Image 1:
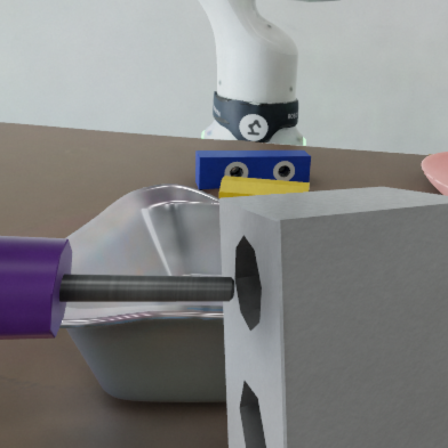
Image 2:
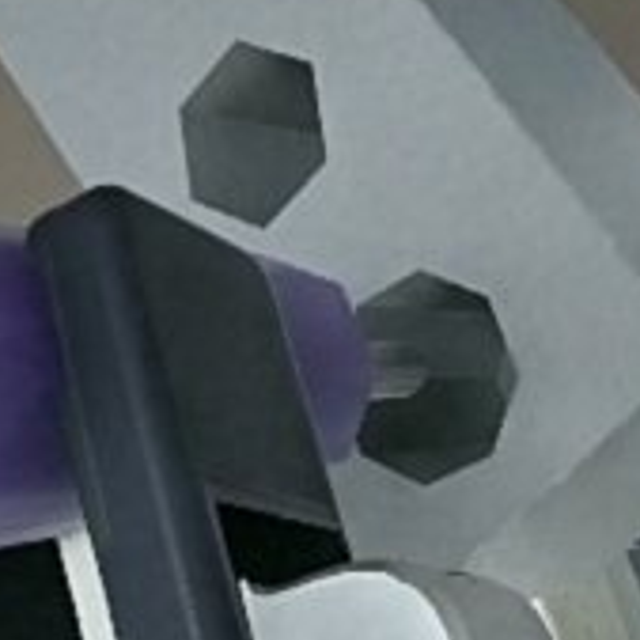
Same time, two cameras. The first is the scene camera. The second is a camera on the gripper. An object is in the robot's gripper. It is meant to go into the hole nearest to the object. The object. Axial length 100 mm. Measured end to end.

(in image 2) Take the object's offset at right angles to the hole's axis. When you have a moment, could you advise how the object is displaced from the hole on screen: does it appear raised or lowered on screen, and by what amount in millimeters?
Raised, 1 mm

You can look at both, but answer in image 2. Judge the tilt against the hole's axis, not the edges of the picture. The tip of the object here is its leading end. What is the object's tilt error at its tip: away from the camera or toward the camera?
The tip is off by 12° away from the camera.

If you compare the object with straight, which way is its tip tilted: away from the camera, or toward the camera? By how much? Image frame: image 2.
Away from the camera, 12 degrees
